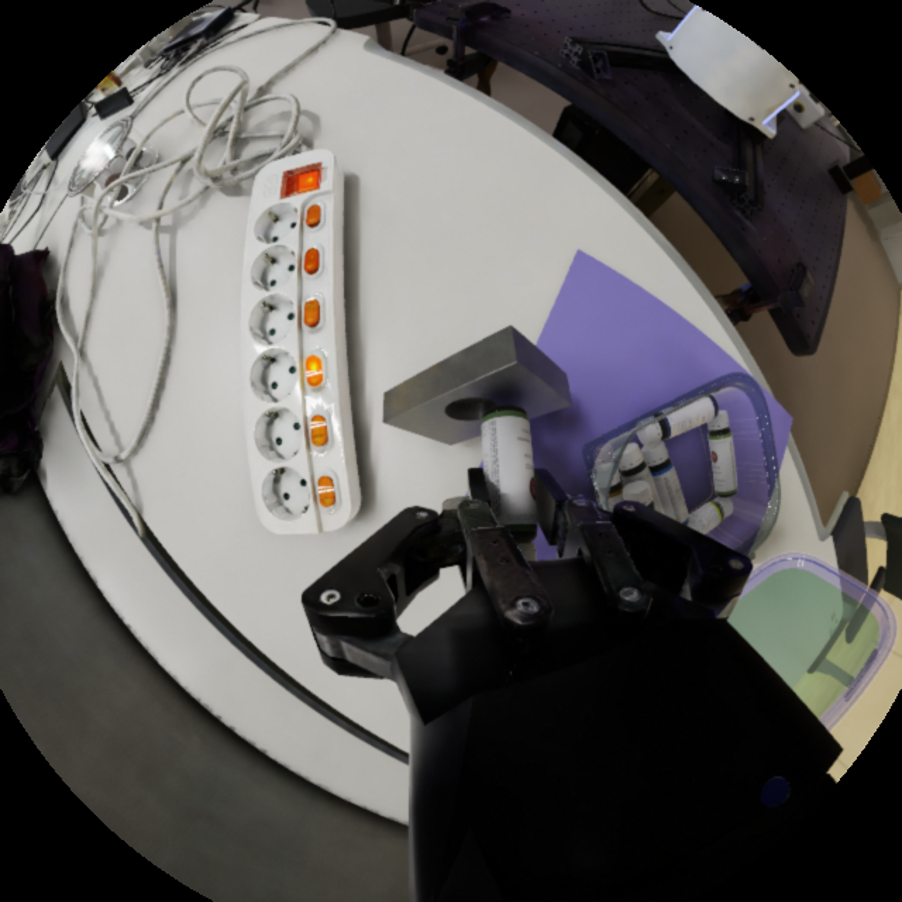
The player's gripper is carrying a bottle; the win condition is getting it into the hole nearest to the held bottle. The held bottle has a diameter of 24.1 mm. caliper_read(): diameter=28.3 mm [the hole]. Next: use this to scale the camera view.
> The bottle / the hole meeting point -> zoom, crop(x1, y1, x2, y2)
crop(380, 340, 640, 600)
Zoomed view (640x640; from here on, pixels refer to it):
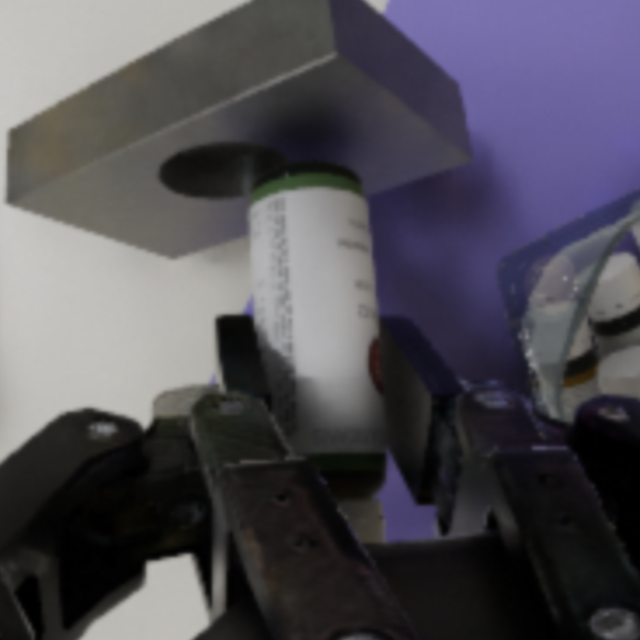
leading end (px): [305, 180]
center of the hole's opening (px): [224, 172]
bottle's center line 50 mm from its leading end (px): [321, 423]
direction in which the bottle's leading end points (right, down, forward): [-0.02, -0.95, 0.31]
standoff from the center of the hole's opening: 5.2 mm
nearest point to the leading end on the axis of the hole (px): [226, 194]
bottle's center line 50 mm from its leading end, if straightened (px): [327, 422]
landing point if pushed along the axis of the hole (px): [303, 157]

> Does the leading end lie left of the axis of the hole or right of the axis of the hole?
right

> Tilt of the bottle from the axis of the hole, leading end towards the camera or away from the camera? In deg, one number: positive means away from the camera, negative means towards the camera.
-1

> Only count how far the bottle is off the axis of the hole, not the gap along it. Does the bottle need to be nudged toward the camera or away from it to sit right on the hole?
Away from it

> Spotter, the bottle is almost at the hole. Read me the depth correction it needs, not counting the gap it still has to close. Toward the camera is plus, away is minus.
-4.3 mm
